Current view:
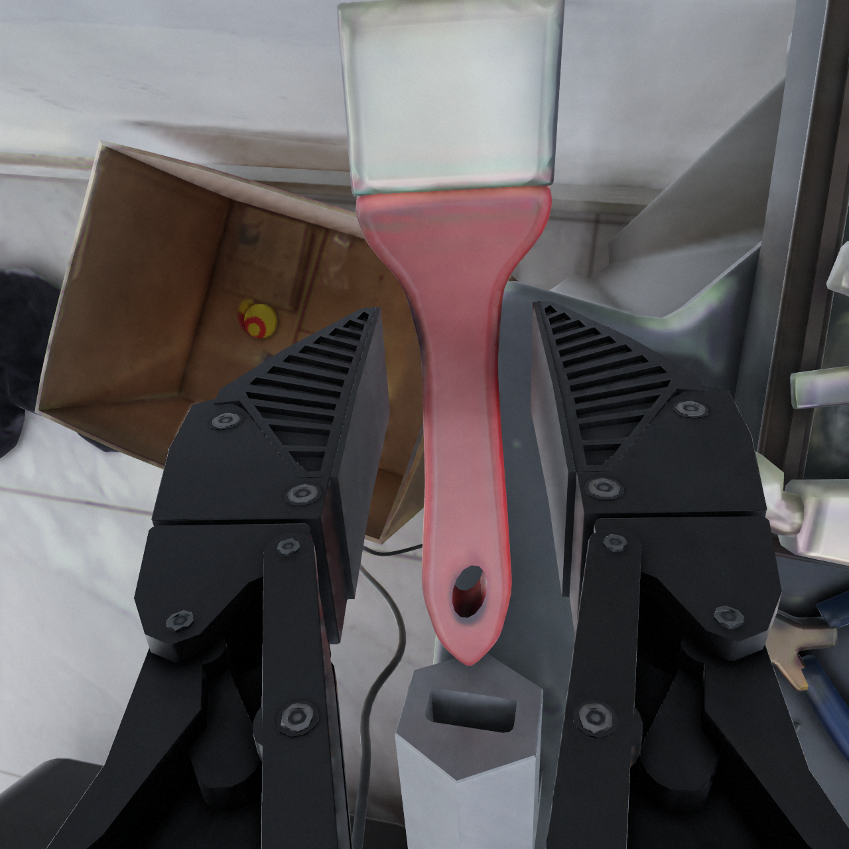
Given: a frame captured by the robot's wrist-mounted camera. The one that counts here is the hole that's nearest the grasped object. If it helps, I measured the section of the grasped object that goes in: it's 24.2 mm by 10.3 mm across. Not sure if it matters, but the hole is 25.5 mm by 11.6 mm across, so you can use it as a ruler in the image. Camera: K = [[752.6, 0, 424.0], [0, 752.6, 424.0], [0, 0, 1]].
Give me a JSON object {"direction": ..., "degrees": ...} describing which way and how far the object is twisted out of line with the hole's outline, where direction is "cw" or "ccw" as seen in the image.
{"direction": "ccw", "degrees": 11}
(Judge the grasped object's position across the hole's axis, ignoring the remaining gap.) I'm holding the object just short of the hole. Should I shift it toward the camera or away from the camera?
I should shift it toward the camera.
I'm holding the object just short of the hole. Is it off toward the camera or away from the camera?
It's off away from the camera.
